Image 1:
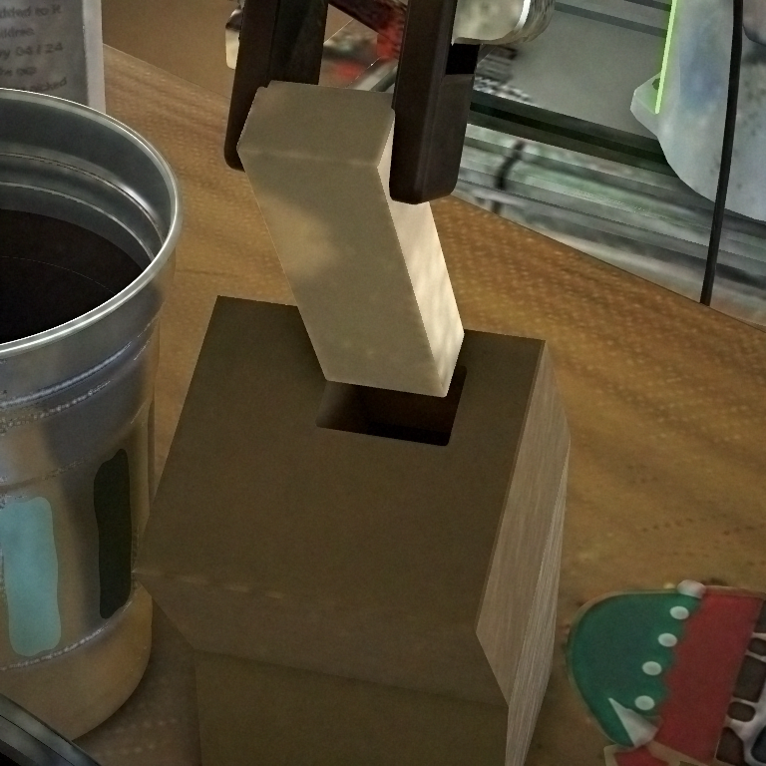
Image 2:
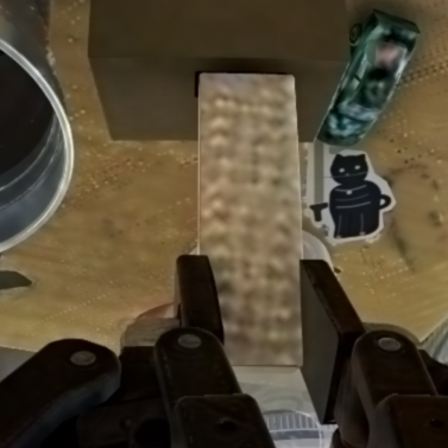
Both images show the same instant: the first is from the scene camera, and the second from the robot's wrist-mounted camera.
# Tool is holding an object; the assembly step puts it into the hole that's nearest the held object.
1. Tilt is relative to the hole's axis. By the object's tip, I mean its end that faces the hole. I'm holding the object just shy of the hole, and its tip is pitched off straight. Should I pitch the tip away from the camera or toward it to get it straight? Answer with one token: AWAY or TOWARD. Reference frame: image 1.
AWAY
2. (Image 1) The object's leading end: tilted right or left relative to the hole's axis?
left
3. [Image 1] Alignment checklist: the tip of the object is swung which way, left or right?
left
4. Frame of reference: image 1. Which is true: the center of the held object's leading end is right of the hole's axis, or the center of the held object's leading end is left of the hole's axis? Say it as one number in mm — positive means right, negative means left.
3.6
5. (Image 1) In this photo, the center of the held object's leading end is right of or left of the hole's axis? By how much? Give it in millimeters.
3.6 mm right
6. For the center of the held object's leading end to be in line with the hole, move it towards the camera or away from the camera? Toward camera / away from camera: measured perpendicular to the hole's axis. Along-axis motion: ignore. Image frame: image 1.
towards
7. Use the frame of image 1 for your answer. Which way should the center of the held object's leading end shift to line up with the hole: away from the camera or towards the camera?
towards
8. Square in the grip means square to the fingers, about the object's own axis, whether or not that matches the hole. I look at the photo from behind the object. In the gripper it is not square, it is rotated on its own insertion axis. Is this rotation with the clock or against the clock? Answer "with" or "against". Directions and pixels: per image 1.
against
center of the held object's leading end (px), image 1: (395, 357)
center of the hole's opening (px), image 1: (391, 396)
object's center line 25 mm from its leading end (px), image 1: (372, 287)
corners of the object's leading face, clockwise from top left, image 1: (345, 316), (465, 333), (447, 399), (324, 381)
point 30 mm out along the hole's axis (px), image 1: (360, 324)
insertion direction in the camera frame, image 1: [0.19, 0.44, 0.88]
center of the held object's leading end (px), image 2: (244, 86)
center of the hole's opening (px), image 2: (243, 85)
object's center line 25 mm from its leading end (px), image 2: (247, 172)
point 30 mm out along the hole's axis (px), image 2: (245, 188)
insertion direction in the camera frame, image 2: [0.02, -0.99, 0.17]
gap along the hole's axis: 3.5 mm
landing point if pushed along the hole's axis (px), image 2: (244, 74)
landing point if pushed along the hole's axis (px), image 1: (398, 365)
